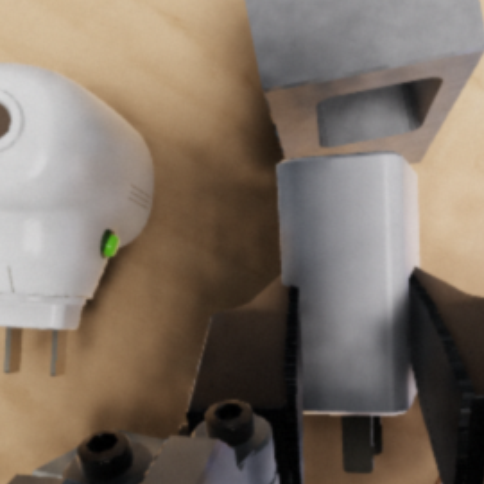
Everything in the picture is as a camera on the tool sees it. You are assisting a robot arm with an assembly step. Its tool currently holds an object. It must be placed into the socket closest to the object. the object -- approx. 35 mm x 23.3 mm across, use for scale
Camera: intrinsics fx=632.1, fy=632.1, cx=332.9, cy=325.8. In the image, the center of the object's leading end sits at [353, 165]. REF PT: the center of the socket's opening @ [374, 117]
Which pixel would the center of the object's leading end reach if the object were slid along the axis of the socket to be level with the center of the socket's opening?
[341, 105]
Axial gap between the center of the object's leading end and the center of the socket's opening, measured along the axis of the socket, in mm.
12 mm
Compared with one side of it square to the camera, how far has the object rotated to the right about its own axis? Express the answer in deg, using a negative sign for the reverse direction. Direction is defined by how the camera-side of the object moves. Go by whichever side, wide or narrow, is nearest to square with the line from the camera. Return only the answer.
-11
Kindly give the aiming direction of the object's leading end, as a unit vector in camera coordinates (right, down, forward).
[-0.04, -0.99, -0.11]
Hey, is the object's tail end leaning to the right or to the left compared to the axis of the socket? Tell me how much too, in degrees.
left, 9 degrees
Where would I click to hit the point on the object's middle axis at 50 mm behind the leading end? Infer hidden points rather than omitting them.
[362, 407]
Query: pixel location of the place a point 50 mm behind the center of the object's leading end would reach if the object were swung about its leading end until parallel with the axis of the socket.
[399, 407]
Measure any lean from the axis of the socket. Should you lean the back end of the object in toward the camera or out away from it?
toward
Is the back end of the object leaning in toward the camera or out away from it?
away
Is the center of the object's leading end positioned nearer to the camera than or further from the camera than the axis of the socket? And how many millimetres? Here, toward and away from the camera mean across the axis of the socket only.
nearer, 13 mm
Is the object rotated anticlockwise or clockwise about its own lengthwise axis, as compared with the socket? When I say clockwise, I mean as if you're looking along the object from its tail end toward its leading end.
anticlockwise
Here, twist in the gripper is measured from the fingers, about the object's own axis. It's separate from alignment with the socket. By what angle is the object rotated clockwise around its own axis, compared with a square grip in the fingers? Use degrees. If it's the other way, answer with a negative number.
-15
